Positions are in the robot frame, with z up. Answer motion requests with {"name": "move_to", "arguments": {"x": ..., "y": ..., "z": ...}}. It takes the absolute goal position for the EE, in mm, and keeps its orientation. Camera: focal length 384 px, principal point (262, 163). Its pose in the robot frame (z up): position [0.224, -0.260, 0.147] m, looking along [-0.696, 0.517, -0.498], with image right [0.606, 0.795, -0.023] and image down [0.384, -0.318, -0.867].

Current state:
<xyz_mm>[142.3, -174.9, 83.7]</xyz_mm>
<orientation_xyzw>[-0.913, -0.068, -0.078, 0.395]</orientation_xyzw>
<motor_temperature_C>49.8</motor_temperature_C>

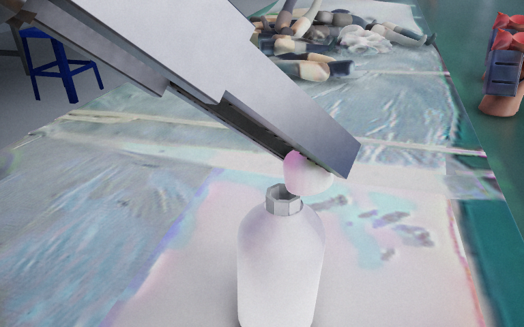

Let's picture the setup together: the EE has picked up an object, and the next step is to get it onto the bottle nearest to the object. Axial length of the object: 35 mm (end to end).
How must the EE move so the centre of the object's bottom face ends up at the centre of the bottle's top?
{"name": "move_to", "arguments": {"x": 137.3, "y": -182.4, "z": 80.6}}
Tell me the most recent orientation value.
[-0.913, -0.068, -0.078, 0.395]
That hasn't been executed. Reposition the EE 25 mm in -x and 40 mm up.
{"name": "move_to", "arguments": {"x": 117.3, "y": -174.9, "z": 123.7}}
